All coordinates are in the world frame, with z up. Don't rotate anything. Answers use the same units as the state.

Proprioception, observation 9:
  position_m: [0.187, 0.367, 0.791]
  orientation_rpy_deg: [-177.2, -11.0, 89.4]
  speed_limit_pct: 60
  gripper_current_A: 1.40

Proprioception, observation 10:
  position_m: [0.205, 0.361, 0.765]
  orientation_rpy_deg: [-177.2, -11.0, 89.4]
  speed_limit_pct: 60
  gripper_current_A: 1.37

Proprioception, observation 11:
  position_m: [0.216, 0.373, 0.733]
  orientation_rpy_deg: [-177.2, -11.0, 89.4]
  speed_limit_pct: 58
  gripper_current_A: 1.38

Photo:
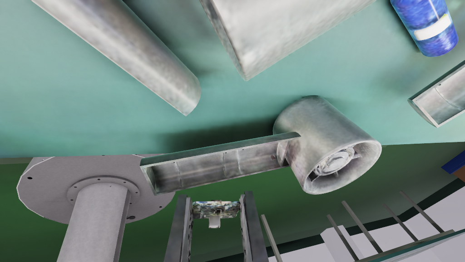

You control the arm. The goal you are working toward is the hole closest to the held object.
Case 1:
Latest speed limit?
58%
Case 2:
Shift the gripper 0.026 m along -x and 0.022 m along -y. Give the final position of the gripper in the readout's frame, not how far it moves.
[0.190, 0.351, 0.733]
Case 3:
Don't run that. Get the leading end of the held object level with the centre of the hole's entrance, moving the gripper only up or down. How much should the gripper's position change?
[0.000, 0.000, -0.019]
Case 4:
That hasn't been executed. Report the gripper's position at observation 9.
[0.187, 0.367, 0.791]
